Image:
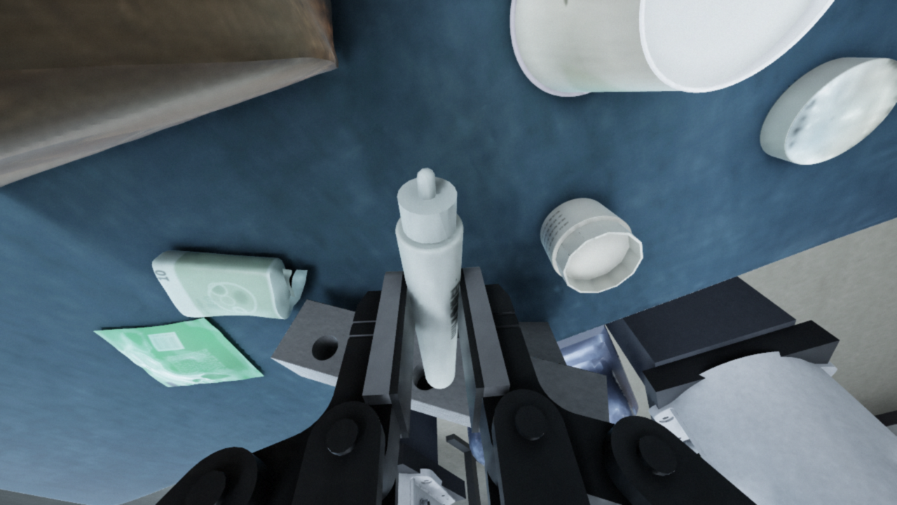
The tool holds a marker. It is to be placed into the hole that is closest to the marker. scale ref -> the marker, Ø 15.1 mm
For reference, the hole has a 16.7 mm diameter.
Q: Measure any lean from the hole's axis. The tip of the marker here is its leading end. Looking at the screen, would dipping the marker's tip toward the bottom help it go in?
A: No
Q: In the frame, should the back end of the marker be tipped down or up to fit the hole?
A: down
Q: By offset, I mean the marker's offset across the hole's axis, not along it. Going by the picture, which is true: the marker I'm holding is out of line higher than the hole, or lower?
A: lower
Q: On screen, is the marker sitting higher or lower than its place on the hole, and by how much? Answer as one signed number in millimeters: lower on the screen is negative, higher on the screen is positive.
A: -7.2 mm
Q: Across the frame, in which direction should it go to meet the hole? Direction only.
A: left
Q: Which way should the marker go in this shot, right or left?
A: It should go left.
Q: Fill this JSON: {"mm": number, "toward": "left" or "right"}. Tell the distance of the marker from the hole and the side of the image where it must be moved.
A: {"mm": 10.0, "toward": "left"}
